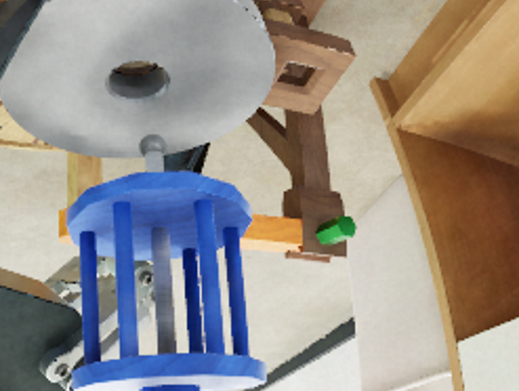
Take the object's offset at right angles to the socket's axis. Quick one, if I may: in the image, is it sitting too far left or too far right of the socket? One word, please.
right
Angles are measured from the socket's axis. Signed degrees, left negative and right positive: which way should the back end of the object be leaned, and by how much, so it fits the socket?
+2°
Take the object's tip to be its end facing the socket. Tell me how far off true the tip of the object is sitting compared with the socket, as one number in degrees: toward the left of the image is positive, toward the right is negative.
-2°
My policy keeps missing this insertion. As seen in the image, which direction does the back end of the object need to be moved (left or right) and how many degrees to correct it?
Right, 2 degrees
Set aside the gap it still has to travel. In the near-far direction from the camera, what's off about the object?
It's too far from the camera.
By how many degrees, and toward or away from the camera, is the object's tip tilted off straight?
6 degrees, toward the camera.
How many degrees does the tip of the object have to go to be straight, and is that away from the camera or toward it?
6°, away from the camera
